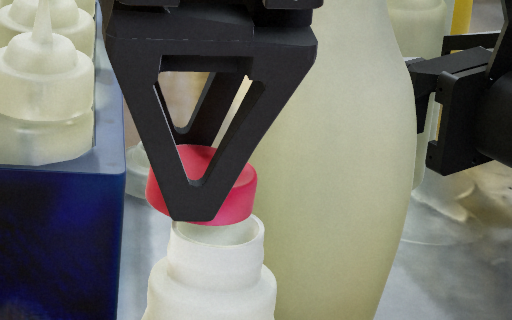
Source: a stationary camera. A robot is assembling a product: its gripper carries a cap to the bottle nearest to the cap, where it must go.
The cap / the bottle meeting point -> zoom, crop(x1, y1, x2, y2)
crop(50, 100, 270, 320)
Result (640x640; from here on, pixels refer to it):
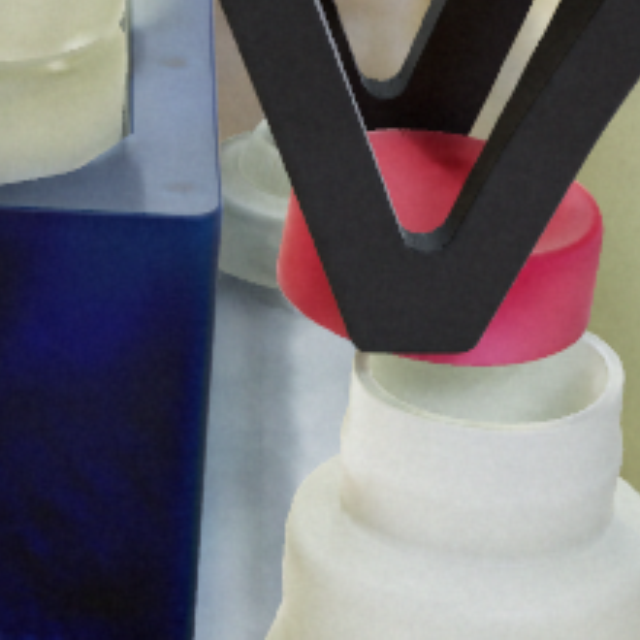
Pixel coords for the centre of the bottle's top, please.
(489, 365)
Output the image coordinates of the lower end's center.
(433, 293)
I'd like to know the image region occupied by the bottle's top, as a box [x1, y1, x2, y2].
[351, 303, 626, 429]
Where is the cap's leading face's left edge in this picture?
(275, 268)
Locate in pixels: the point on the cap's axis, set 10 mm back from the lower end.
(446, 219)
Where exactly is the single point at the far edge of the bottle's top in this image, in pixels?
(493, 303)
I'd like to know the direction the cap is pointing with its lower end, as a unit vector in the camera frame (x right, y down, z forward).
[-0.17, 0.90, 0.40]
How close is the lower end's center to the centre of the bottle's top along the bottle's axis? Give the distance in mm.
3.5 mm
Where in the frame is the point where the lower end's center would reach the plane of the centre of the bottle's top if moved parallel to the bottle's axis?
(430, 319)
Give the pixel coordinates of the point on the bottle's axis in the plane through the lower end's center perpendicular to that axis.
(491, 339)
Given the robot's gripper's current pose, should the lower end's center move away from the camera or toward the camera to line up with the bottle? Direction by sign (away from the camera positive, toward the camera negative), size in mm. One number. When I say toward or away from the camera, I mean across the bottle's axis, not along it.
-10.8
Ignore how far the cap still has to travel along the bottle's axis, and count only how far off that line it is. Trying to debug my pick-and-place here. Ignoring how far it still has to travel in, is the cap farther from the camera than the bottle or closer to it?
Farther
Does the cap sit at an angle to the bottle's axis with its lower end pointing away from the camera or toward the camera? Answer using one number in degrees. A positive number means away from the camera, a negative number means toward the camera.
-1.0
